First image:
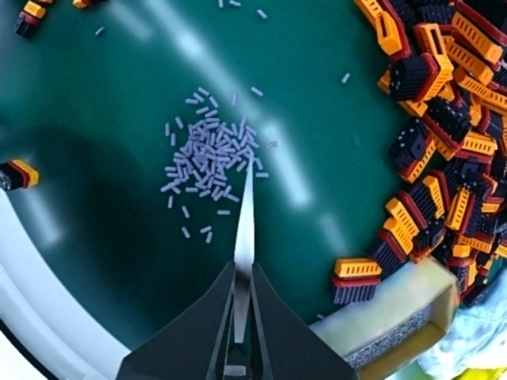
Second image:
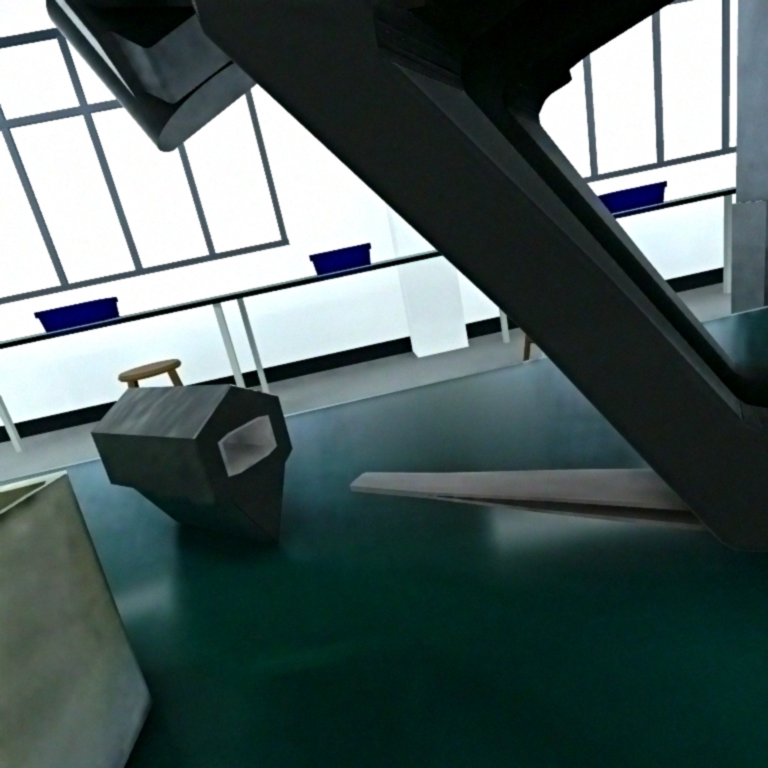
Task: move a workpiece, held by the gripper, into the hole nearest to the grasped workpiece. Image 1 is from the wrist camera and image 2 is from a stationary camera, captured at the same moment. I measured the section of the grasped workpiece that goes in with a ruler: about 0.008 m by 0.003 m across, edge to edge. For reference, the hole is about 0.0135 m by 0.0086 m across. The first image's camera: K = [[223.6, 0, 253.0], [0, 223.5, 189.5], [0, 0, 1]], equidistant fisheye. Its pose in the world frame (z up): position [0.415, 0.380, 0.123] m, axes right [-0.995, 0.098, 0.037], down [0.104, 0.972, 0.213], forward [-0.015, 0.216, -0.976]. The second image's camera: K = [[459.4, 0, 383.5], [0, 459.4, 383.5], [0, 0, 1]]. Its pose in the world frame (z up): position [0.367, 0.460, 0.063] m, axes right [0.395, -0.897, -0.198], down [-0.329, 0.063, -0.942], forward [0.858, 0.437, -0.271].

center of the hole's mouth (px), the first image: [235, 370]
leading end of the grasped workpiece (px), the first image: [238, 341]
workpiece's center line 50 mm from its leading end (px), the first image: [241, 291]
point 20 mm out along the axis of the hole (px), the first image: [233, 356]
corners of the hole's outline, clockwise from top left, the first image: [226, 365], [244, 366], [244, 375], [225, 374]
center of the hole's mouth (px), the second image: [249, 444]
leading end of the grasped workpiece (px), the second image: [358, 481]
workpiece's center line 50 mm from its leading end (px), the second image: [664, 495]
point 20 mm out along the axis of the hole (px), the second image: [315, 448]
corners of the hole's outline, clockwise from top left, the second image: [221, 440], [265, 416], [274, 448], [232, 475]
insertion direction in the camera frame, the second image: [-0.85, 0.02, 0.53]
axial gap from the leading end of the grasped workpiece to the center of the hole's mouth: 32.1 mm
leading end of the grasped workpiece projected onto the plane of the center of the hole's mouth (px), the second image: [243, 469]
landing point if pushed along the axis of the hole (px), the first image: [239, 365]
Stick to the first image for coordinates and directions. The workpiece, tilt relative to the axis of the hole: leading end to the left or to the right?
left
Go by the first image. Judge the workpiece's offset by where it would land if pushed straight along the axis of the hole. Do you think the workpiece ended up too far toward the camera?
No
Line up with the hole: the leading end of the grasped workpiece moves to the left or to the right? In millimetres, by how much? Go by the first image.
left, 3.8 mm
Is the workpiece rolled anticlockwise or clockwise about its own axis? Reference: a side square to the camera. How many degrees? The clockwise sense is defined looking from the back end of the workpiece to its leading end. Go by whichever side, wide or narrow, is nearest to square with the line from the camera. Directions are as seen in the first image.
Unclear from this view: probably between 23° clockwise and 5° anticlockwise. I'd look again from closer, or from another side.
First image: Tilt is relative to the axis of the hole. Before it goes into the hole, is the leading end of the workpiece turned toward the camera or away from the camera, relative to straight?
away
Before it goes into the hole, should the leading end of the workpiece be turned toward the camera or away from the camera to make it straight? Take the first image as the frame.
toward
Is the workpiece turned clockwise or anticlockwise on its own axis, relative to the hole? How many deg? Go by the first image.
0°
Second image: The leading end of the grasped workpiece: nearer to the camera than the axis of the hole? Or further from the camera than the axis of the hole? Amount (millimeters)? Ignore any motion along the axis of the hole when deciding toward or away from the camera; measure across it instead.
nearer, 0.7 mm
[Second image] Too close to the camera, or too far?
Too close.
